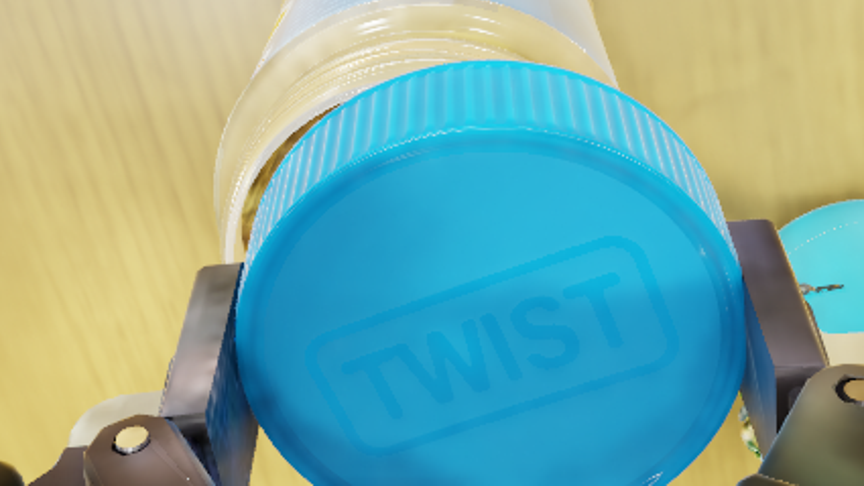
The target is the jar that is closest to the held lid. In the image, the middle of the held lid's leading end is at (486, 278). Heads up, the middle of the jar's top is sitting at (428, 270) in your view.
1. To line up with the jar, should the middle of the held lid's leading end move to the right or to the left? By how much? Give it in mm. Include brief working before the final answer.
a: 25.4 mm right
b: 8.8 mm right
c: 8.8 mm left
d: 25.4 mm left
Leading end at (486, 278), jar at (428, 270)
Gap along the axis ≈ 4.1 mm
Pushed straight on, it lands at (485, 265)
Its miss has a component of 56.7 px to the right
Scale that way ≈ 6.46 px/mm
Offset = 56.7 / 6.46 = 8.8 mm
Final answer: c
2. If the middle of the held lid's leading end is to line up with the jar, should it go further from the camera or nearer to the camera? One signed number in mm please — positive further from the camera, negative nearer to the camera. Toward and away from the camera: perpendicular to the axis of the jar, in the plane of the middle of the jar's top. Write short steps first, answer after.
Leading end at (486, 278), jar at (428, 270)
Gap along the axis ≈ 4.1 mm
Pushed straight on, it lands at (485, 265)
Its miss has a component of 4.6 px nearer to the camera
Scale that way ≈ 5.7 px/mm
Offset = 4.6 / 5.7 = 0.8 mm
Final answer: 0.8
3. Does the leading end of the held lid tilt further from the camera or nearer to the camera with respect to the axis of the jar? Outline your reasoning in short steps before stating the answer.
Leading end at (486, 278)
10 mm back along its center line: (488, 316)
If it were straight, that would be at (487, 311)
The difference has a component of 5.1 px further from the camera
At about 6.0 px/mm, that's 5.1 / 6.0 = 0.8 mm
Its back end leans asin(0.8 / 10) = 5° that way, so its leading end points nearer to the camera
Final answer: Nearer
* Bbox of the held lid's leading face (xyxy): [248, 58, 726, 460]
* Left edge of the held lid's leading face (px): (248, 281)
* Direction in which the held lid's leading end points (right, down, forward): [0.03, -0.50, 0.87]
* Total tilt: 5 degrees
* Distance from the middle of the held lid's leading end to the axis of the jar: 8.8 mm
